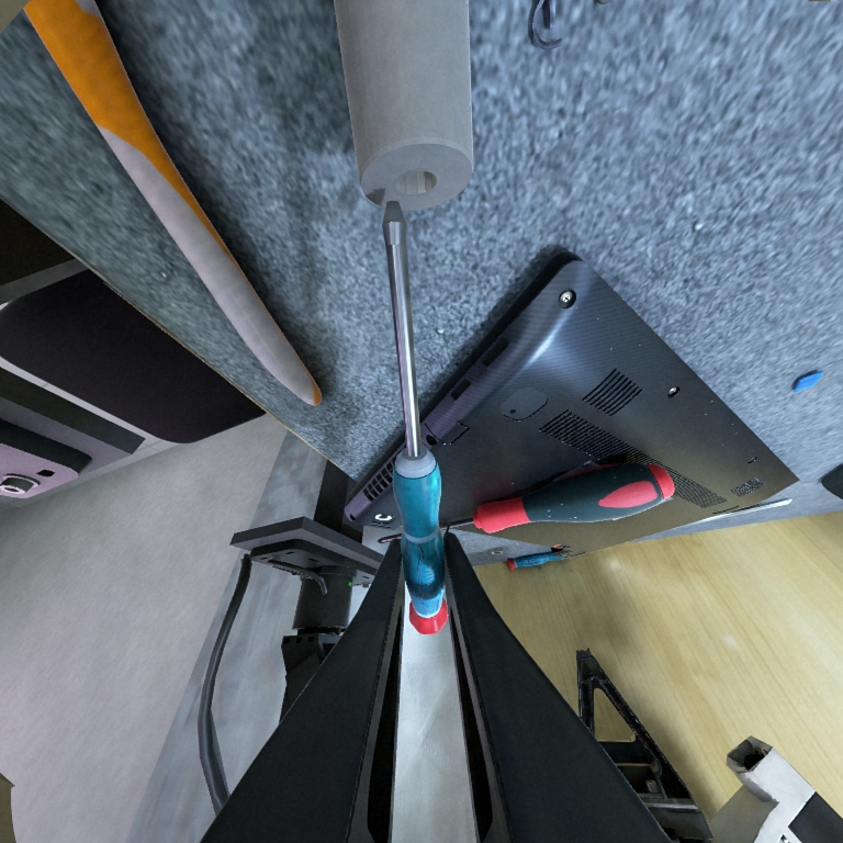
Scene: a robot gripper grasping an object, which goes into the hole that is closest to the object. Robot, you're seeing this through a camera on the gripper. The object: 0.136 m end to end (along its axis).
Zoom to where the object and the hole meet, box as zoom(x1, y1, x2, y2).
zoom(270, 130, 530, 390)
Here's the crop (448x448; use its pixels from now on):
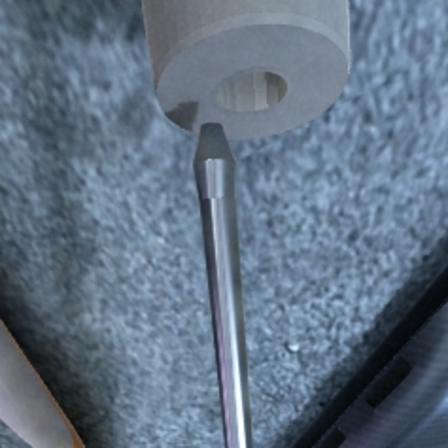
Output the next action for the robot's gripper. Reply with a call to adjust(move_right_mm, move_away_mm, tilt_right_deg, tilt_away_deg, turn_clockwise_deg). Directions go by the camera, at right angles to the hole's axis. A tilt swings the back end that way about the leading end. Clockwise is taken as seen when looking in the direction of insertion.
adjust(4.3, 2.0, 1, -11, 0)
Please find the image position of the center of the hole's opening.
[252, 93]
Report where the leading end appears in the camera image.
[210, 124]
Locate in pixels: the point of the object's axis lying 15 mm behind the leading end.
[227, 296]
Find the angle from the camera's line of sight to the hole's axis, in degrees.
65
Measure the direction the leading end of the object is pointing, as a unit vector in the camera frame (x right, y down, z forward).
[-0.07, -0.87, -0.49]
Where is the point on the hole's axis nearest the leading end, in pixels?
[255, 129]
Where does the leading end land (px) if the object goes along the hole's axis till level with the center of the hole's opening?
[206, 86]
